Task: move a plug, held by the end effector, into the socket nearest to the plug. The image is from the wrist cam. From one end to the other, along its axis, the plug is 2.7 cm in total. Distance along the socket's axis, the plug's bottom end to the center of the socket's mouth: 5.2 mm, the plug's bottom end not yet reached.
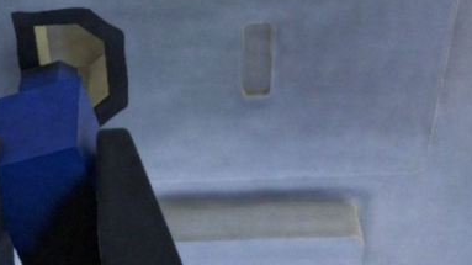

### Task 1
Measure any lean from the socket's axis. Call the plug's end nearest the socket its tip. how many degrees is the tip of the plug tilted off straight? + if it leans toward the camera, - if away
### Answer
-12.6°
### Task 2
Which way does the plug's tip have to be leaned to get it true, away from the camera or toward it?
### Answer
Toward
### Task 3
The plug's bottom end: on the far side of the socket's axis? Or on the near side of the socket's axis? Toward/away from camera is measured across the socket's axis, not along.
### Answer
far side
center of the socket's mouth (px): (71, 73)
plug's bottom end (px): (65, 111)
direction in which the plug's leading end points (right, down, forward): [0.02, -0.42, 0.91]
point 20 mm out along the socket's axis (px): (65, 175)
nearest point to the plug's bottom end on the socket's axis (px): (70, 97)
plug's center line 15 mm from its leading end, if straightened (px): (60, 190)
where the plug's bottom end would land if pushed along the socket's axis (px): (67, 87)
